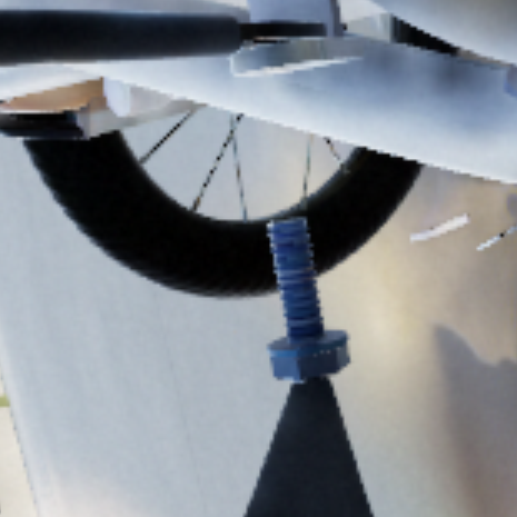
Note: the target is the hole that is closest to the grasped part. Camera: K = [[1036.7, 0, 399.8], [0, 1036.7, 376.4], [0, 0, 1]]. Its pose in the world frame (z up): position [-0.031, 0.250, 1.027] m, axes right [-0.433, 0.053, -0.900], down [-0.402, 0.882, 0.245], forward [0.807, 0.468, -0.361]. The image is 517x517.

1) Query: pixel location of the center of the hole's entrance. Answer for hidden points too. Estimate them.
[278, 68]

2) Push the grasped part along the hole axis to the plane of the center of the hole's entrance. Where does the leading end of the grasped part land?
[260, 71]

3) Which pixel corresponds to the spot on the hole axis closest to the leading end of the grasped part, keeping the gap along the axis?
[303, 219]

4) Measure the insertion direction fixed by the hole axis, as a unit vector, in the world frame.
[0.25, -0.97, -0.02]

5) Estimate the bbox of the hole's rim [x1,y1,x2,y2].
[251, 64, 304, 72]

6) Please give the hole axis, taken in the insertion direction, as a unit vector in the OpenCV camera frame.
[-0.14, -0.96, -0.24]

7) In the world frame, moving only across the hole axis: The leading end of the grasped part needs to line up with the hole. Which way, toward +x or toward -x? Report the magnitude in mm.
-x, 2.3 mm

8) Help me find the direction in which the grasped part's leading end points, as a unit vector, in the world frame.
[0.26, -0.97, -0.02]

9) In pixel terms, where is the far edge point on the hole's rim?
[278, 69]

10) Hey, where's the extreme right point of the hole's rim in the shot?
[304, 64]

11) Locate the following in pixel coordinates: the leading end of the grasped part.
[286, 221]

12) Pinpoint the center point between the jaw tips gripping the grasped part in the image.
[313, 397]

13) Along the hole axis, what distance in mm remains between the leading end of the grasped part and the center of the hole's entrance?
20.3 mm

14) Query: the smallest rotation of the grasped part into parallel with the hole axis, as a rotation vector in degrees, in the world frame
[0, 0, 0]
